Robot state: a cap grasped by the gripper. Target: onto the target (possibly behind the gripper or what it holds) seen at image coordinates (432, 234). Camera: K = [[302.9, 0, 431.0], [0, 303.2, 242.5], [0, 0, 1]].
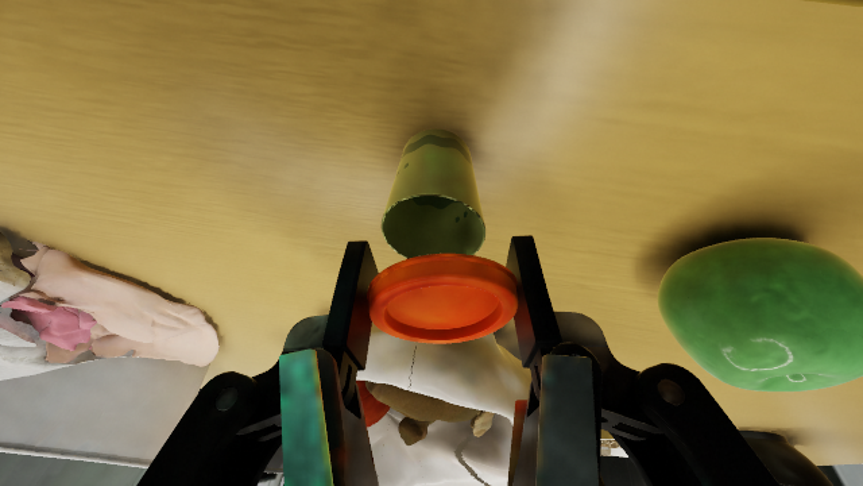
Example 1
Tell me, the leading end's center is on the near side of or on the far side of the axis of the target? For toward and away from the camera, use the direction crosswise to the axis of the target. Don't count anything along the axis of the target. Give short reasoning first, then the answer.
Leading end at (442, 296), target at (432, 234)
Gap along the axis ≈ 30.8 mm
Pushed straight on, it lands at (449, 230)
Its miss has a component of 6.4 px to the near side
Scale that way ≈ 1.56 px/mm
Offset = 6.4 / 1.56 = 4.1 mm
So: Near side
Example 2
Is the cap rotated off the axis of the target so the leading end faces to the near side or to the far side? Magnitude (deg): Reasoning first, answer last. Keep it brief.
If it were straight, the cap would be seen about 61° from end-on
It's seen about 60° from end-on
Its back end leans 61 - 60 = 1° to the near side, so its leading end points to the far side
So: 1° to the far side
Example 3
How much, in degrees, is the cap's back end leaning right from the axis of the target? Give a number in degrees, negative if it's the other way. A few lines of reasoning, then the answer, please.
Leading end at (442, 296)
10 mm back along its center line: (443, 323)
If it were straight, that would be at (439, 323)
The difference has a component of 4.2 px right
At about 3.04 px/mm, that's 4.2 / 3.04 = 1.4 mm
Its back end leans asin(1.4 / 10) = 8° that way, so its leading end points left
So: 8
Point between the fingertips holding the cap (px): (440, 248)
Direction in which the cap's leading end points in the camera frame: [-0.02, -0.77, 0.64]
